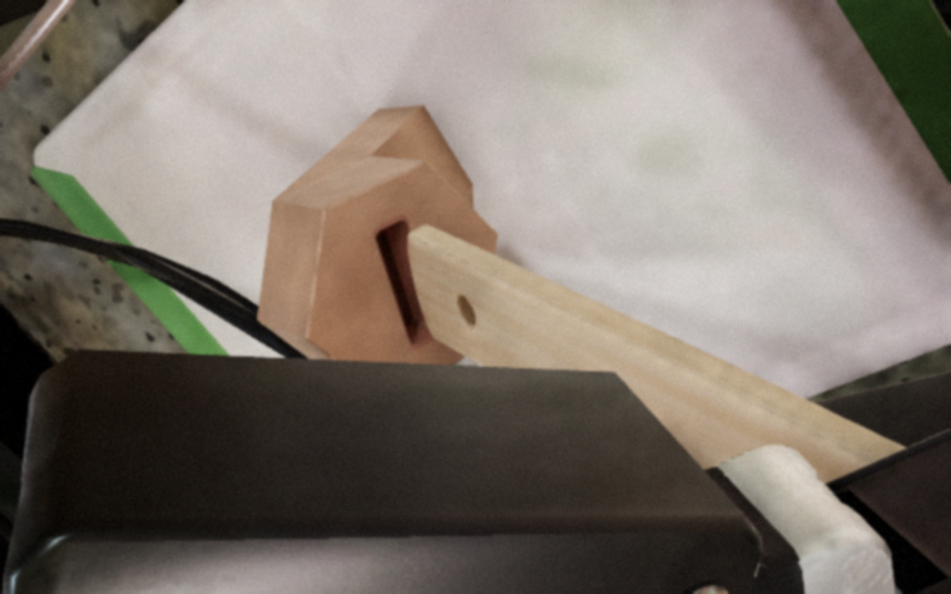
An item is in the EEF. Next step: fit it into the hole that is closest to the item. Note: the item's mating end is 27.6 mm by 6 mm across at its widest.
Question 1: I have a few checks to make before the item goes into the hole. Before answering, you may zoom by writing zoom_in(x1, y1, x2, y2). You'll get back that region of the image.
zoom_in(220, 0, 710, 490)
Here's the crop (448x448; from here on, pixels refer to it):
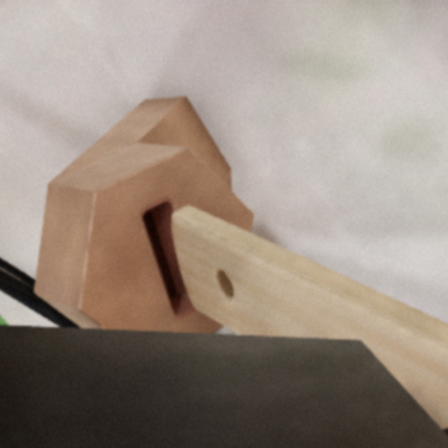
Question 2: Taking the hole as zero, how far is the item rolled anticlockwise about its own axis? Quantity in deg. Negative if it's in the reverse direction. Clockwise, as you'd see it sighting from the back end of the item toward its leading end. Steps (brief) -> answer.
Across its leading end, its midline runs from (175, 258) to (195, 249)
Matched to the hole, that would run from (175, 259) to (195, 249)
So it's rolled about 1° clockwise
Final answer: -1
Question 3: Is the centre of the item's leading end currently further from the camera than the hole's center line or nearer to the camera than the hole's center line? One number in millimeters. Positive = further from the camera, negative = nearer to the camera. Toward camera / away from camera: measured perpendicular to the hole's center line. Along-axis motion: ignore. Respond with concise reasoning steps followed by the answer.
Leading end at (185, 254), hole at (172, 259)
Gap along the axis ≈ 14.0 mm
Pushed straight in, it lands at (155, 246)
Its miss has a component of 19.9 px nearer to the camera
Scale that way ≈ 3.12 px/mm
Offset = 19.9 / 3.12 = 6.4 mm
Final answer: -6.4
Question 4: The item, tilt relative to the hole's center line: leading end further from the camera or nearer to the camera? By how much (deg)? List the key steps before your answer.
Leading end at (185, 254)
50 mm back along its center line: (308, 318)
If it were straight, that would be at (320, 287)
The difference has a component of 2.7 px nearer to the camera
At about 3.45 px/mm, that's 2.7 / 3.45 = 0.8 mm
Its back end leans asin(0.8 / 50) = 1° that way, so its leading end points further from the camera
Final answer: 1° further
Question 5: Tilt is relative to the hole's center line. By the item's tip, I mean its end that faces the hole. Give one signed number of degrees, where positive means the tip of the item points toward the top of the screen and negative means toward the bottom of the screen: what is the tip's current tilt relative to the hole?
8
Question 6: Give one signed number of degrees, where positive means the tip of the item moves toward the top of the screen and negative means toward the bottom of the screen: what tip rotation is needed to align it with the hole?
-8
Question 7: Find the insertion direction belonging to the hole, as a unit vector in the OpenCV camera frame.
[-0.61, -0.15, 0.78]
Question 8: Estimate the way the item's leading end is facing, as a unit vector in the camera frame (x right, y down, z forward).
[-0.55, -0.28, 0.78]
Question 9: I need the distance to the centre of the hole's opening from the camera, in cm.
25.0 cm
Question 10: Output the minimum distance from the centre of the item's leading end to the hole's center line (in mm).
6.7
